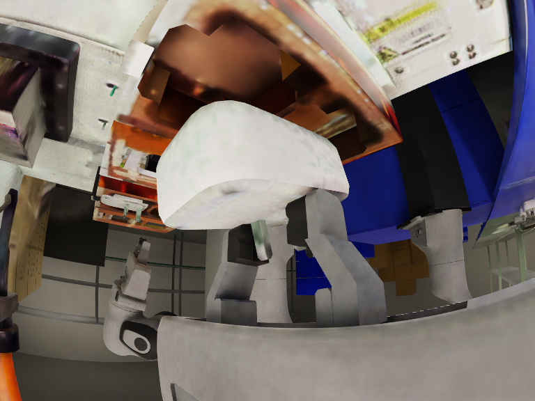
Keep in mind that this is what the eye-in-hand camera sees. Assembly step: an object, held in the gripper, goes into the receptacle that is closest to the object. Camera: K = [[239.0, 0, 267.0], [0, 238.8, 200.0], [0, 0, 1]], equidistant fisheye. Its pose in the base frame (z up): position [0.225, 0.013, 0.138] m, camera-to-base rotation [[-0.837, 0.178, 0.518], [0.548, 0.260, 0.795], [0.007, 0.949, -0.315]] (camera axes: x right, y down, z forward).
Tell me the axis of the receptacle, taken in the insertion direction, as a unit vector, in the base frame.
[0.00, 0.00, -1.00]

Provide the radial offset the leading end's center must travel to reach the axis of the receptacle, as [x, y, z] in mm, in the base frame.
[21.0, -8.6, 0.0]

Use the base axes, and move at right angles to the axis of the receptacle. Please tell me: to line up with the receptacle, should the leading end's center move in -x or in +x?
+x

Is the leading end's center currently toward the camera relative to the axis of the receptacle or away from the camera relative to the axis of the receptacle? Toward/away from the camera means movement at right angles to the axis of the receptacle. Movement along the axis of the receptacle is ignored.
Toward

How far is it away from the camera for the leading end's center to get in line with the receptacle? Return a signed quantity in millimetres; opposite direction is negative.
8.3

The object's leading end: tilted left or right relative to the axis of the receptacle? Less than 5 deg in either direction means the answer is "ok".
Left

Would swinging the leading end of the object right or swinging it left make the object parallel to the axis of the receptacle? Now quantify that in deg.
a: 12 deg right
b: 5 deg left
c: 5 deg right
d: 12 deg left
a

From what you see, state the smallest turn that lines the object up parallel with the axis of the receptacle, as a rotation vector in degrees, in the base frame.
[8, 9, 0]

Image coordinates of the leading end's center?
[251, 150]

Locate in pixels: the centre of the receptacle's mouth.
[215, 90]

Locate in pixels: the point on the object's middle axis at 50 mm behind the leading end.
[274, 259]

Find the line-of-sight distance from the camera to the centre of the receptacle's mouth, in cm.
14.6 cm

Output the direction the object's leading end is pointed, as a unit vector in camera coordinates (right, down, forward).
[-0.21, -0.94, 0.28]

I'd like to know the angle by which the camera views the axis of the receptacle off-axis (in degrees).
46 deg

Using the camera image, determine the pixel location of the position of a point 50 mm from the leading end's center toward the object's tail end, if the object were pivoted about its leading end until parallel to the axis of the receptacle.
[249, 261]

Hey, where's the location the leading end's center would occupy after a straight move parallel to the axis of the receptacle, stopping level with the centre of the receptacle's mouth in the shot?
[253, 83]

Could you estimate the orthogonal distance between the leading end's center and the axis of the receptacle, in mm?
22.7 mm
